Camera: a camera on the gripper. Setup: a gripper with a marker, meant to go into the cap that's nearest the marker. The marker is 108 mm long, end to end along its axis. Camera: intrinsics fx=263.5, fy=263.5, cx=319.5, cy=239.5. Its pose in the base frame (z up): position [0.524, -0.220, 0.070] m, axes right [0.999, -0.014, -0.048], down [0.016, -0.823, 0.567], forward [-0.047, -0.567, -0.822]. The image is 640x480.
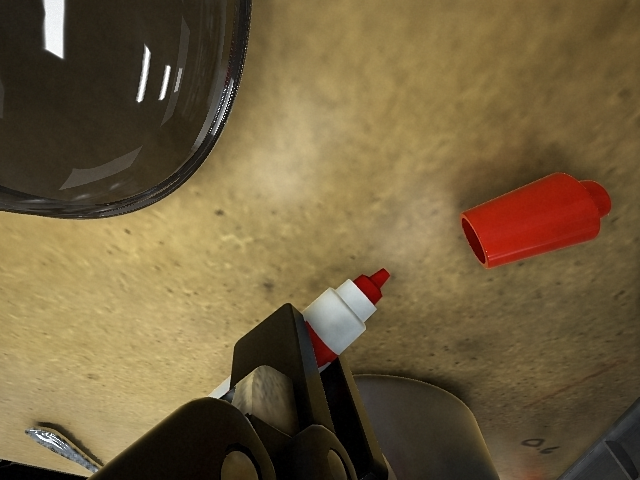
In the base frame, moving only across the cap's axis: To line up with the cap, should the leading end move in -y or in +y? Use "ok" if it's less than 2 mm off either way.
ok

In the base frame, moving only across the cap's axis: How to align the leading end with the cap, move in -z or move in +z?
+z

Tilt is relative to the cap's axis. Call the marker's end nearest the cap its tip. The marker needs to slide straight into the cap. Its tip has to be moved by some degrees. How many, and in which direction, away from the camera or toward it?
17 degrees, toward the camera.

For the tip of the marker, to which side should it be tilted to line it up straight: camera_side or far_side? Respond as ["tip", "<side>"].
["tip", "camera_side"]

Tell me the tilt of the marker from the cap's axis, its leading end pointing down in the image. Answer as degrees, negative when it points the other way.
-22

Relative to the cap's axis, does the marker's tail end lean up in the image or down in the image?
Down

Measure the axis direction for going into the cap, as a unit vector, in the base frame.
[0.88, 0.47, 0.00]

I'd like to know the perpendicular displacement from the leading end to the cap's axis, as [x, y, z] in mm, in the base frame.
[-0.8, 1.6, 1.7]

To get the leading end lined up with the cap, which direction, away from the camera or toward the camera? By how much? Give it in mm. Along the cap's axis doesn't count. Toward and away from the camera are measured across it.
Toward, 2.4 mm

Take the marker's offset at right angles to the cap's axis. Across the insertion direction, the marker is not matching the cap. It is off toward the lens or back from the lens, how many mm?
Back from the lens, 2.4 mm.

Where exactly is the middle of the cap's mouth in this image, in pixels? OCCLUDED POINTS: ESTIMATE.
x=473, y=240

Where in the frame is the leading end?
x=386, y=271

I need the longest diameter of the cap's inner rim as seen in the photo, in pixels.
50 px

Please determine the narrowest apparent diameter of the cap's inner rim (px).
10 px

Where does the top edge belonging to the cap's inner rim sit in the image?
x=462, y=218

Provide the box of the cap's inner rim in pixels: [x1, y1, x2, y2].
[461, 217, 485, 263]

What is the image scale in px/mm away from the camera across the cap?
0.7

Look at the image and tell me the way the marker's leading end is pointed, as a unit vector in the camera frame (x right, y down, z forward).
[0.75, -0.66, 0.06]

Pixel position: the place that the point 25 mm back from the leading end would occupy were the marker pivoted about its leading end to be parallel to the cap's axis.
x=315, y=296

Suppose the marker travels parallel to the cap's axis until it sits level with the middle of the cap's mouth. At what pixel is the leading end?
x=471, y=242

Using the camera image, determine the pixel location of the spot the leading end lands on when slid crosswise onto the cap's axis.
x=385, y=271
